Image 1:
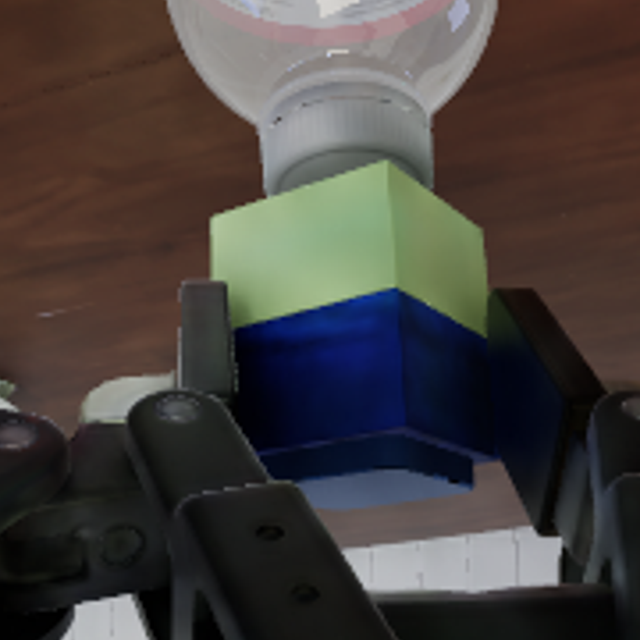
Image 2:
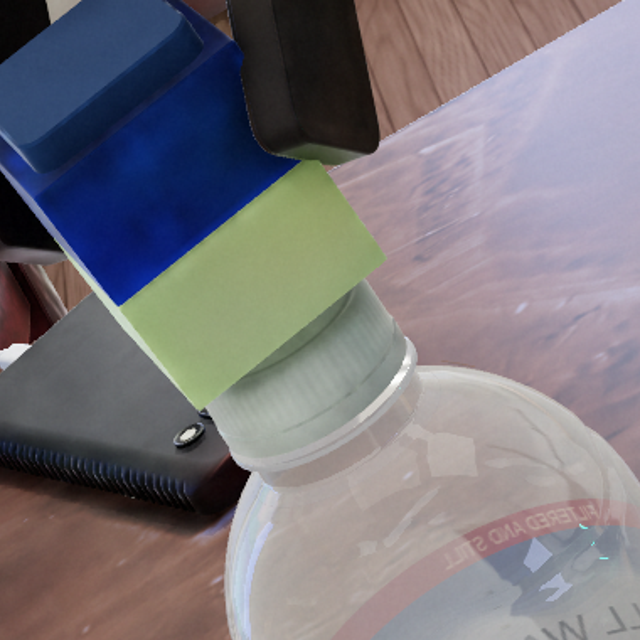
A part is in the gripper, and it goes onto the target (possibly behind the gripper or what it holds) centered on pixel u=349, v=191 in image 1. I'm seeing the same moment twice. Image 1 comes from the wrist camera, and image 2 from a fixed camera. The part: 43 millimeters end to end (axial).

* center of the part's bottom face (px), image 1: (350, 222)
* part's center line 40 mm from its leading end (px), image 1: (362, 471)
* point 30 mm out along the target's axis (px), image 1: (359, 361)
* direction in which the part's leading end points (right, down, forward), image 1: [0.01, -0.94, 0.34]
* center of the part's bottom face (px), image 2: (251, 294)
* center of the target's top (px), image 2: (274, 325)
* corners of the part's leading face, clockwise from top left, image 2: (122, 327), (300, 184), (389, 259), (199, 412)
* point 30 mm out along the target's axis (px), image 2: (159, 147)
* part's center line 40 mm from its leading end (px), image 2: (88, 74)
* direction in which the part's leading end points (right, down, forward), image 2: [0.50, 0.68, 0.53]
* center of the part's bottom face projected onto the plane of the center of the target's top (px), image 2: (272, 327)
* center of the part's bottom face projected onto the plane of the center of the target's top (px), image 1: (348, 193)
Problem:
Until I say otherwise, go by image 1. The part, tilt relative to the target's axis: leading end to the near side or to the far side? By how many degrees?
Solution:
near side, 8 degrees
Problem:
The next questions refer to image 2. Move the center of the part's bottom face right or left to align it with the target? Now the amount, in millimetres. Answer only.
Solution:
right, 0.3 mm
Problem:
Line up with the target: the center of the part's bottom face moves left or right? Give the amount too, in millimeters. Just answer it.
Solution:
right, 0.3 mm
